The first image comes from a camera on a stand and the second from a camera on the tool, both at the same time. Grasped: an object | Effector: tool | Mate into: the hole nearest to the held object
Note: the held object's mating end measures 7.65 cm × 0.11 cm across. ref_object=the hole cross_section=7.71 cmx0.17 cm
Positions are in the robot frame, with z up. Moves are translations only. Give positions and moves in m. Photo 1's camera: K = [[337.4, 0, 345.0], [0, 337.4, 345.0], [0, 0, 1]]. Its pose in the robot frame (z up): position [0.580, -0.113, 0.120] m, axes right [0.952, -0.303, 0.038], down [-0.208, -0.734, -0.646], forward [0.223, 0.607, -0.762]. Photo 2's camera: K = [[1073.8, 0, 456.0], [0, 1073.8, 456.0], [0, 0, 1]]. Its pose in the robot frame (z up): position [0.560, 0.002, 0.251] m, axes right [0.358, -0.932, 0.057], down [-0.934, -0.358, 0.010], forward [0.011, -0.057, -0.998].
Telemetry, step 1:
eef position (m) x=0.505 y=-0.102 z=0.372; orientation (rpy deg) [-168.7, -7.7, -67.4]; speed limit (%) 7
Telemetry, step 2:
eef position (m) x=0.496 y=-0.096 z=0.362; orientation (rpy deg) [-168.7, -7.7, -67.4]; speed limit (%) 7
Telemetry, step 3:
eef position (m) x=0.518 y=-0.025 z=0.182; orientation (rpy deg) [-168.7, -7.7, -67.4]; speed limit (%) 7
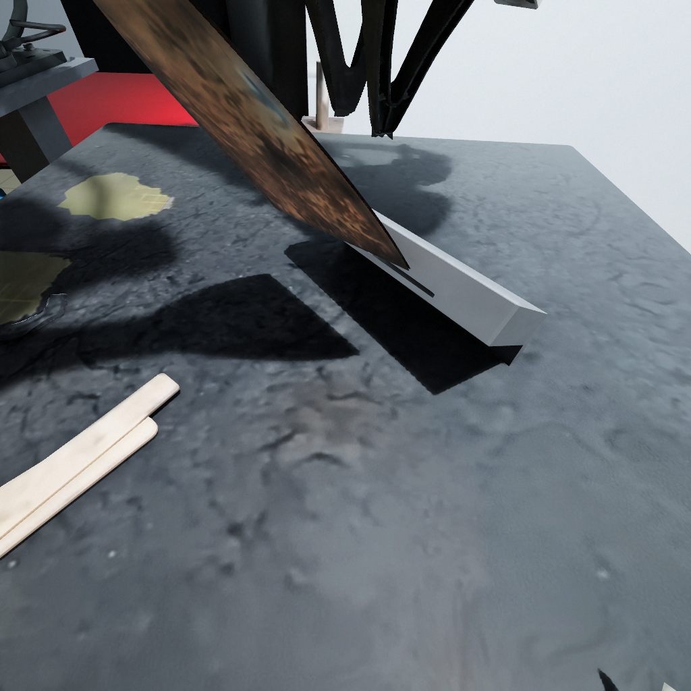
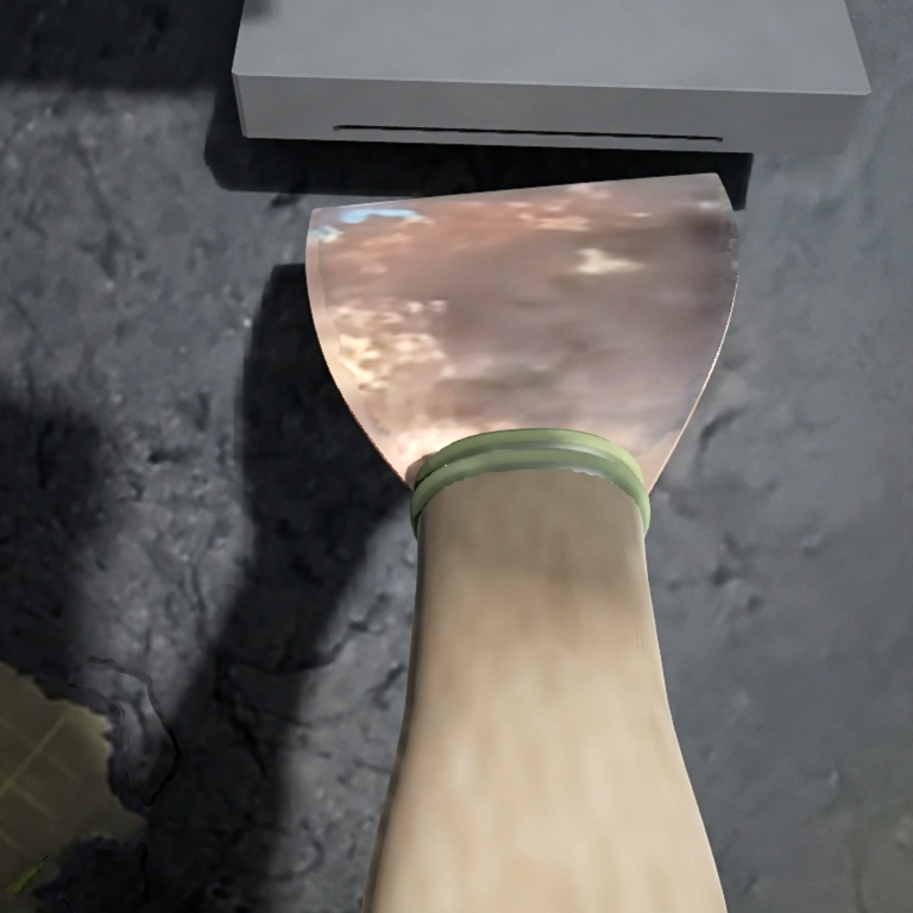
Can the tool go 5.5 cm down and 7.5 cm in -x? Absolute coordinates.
x=0.443 y=-0.025 z=0.127
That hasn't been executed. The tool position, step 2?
x=0.496 y=-0.096 z=0.362
